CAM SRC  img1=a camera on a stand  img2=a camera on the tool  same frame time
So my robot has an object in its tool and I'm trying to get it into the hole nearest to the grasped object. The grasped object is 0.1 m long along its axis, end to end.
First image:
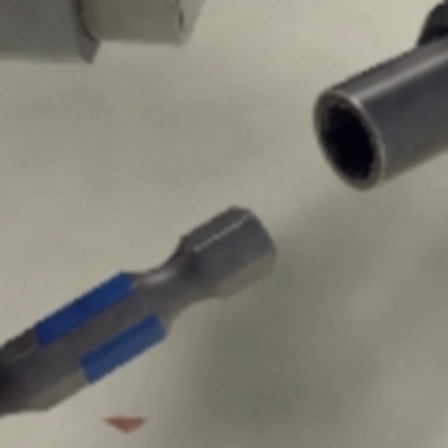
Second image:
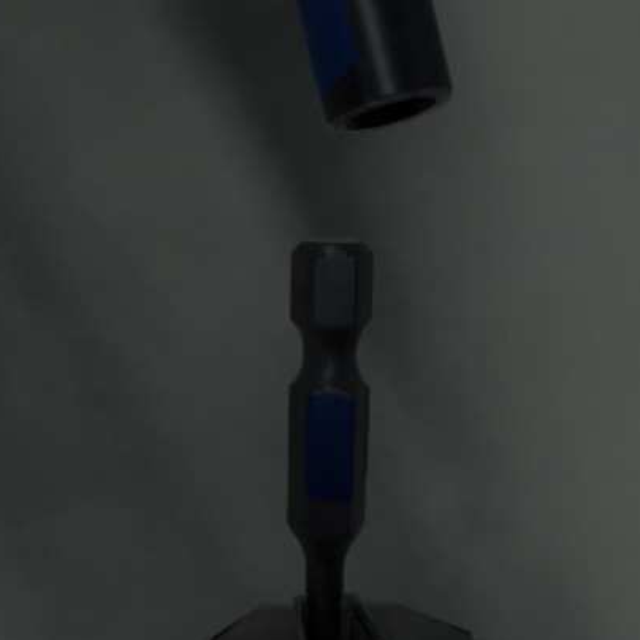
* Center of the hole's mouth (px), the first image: [347, 142]
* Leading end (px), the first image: [263, 232]
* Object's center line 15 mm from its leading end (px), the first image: [125, 316]
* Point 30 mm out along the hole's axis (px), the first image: [61, 280]
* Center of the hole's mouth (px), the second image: [390, 113]
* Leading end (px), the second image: [332, 240]
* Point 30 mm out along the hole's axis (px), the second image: [478, 484]
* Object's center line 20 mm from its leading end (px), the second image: [327, 465]
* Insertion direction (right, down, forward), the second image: [-0.24, -0.97, -0.06]
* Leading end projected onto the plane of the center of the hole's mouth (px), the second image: [311, 152]
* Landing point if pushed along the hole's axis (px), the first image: [324, 200]
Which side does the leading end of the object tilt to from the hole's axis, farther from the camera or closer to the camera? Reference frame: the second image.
Closer
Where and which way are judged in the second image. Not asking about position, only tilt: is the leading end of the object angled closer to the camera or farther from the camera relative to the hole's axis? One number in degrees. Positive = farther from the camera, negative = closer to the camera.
-10.6
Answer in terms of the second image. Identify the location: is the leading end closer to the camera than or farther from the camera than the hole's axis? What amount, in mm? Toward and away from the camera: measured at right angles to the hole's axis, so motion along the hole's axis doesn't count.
7 mm farther
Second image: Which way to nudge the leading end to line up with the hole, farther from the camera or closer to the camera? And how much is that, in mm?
7 mm closer
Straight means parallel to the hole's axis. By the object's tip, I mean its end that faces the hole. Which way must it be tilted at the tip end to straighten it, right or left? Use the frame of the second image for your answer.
left
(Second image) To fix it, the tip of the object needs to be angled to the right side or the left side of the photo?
It needs to be angled to the left side.
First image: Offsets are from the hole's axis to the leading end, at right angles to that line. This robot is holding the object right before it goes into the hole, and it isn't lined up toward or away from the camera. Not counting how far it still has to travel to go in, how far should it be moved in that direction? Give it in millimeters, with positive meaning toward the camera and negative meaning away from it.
+9 mm
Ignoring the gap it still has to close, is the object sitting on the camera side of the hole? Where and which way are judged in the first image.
No
